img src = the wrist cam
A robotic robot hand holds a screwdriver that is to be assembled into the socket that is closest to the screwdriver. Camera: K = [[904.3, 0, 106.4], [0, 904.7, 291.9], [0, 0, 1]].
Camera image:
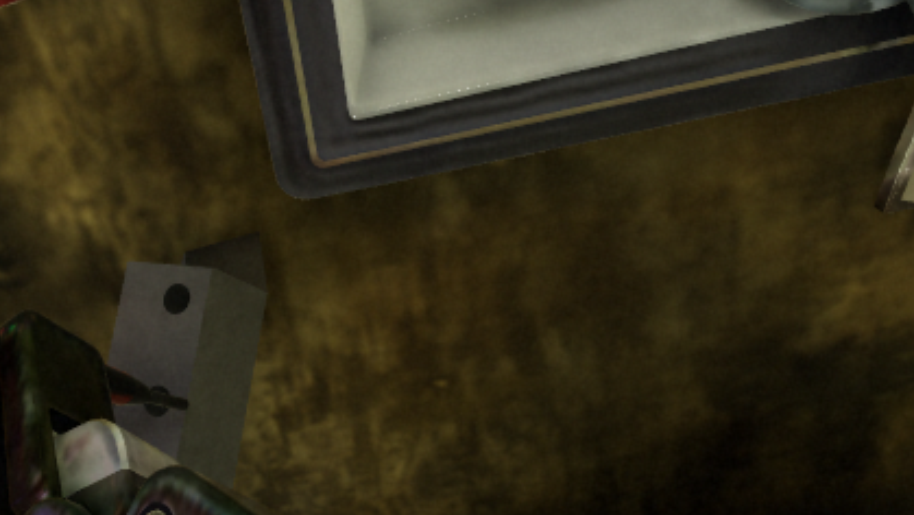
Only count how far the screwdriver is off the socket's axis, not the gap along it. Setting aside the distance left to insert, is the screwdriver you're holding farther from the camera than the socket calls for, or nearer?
Nearer
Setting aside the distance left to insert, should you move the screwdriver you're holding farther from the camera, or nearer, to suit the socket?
Farther
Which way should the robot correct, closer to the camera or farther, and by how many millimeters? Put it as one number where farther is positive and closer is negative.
+7 mm
